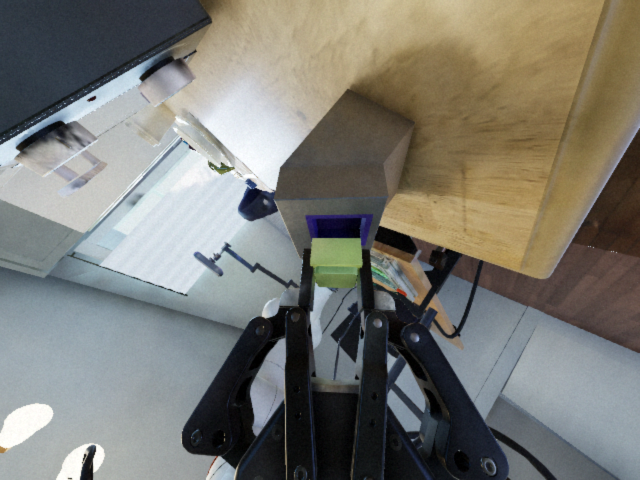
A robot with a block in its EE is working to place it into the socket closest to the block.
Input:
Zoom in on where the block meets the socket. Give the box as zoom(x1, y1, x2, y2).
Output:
zoom(300, 200, 420, 320)
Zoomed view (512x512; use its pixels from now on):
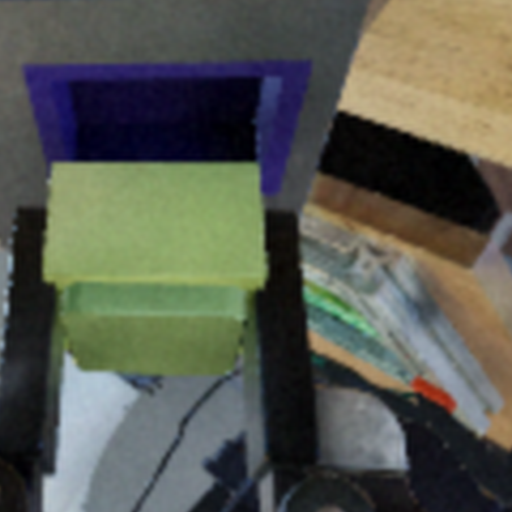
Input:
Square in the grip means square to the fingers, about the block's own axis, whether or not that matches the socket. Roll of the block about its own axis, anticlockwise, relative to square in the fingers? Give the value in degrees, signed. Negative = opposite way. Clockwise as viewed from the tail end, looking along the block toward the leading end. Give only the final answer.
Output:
+1
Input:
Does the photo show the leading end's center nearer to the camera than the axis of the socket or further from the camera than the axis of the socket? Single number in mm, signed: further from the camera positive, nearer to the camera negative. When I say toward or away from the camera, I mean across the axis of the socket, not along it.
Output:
+1.9
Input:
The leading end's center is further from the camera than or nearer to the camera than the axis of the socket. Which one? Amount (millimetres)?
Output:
1.9 mm further
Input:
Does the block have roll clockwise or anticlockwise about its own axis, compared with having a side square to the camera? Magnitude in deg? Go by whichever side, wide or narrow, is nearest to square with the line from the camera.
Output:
0°
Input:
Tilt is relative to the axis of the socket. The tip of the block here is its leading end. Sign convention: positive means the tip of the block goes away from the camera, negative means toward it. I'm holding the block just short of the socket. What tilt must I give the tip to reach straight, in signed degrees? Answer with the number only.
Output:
-4
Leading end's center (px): (154, 212)
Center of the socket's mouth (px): (165, 137)
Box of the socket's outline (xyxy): [50, 76, 283, 185]
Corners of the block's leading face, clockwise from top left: (51, 161), (259, 162), (241, 255), (69, 252)
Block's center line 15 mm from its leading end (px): (153, 294)
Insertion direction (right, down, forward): [0.04, -0.88, 0.48]
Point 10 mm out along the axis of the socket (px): (165, 188)
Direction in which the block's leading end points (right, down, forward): [0.05, -0.85, 0.53]
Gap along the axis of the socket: 13.6 mm
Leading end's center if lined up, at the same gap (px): (165, 207)
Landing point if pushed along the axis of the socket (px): (154, 143)
